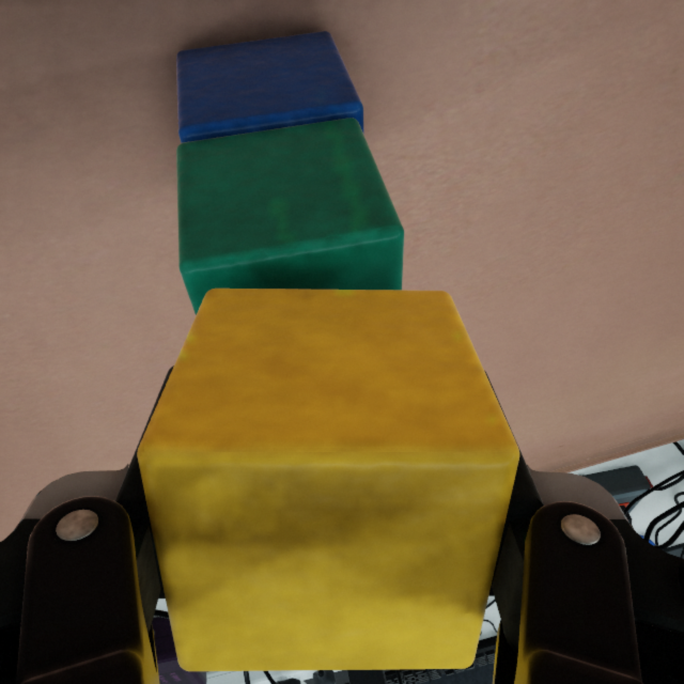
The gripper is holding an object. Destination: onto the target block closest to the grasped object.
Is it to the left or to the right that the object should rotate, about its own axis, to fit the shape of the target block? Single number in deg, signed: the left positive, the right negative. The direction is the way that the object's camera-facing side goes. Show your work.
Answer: Across its leading end, its midline runs from [216, 383] to [438, 384]
Matched to the target block, that would run from [218, 393] to [438, 374]
So it's rolled about 6° to the right
Answer: 6
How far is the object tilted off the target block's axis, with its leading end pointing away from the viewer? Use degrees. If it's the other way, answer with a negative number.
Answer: 21
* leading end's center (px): [328, 384]
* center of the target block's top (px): [305, 326]
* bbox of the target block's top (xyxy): [178, 230, 406, 402]
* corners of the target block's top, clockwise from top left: [178, 269], [406, 230], [399, 368], [226, 402]
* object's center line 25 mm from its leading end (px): [328, 457]
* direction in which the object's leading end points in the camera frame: [-0.02, -0.49, 0.87]
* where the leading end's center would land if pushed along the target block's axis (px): [314, 326]
